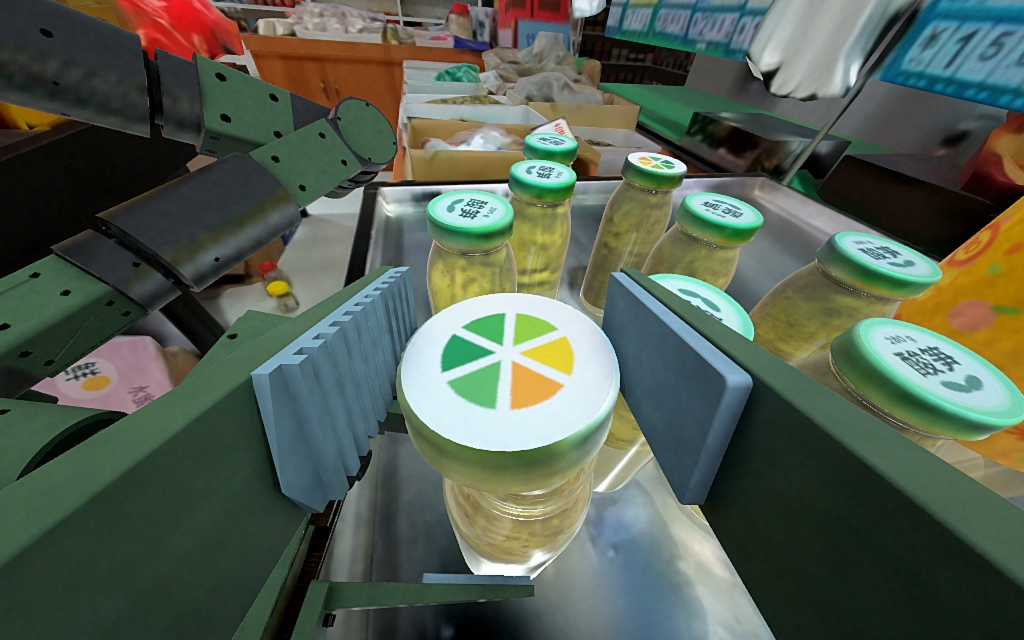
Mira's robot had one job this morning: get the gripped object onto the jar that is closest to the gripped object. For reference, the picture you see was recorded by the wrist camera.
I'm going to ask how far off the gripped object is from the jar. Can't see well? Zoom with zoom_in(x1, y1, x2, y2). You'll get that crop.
zoom_in(270, 200, 650, 580)
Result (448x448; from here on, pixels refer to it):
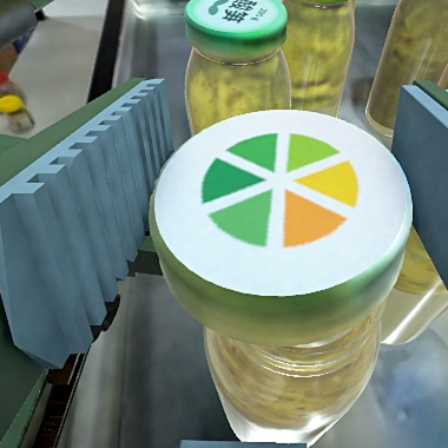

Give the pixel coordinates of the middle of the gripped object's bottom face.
(281, 220)

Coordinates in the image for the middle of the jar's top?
(304, 257)

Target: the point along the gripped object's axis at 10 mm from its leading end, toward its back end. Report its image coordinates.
(280, 189)

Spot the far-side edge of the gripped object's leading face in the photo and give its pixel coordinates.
(297, 144)

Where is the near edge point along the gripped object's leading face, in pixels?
(255, 346)

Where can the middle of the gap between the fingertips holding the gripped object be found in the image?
(280, 132)

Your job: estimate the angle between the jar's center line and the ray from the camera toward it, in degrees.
27

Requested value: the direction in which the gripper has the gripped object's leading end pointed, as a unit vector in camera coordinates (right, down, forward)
[0.02, 0.77, 0.63]

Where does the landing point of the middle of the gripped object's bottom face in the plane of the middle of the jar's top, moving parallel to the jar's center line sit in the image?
(277, 260)

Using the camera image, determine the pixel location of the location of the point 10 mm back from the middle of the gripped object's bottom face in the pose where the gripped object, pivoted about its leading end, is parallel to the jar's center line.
(284, 193)

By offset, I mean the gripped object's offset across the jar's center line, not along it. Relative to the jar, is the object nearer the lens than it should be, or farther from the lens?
Nearer

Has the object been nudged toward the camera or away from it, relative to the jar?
Toward it

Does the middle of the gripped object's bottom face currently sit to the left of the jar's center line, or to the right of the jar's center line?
Left

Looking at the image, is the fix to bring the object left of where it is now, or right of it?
The fix is to bring it right.

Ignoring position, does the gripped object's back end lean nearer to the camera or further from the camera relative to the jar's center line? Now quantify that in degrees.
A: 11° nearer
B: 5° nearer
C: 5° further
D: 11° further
C

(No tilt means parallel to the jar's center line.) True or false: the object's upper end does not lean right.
true

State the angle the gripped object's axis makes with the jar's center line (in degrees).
8
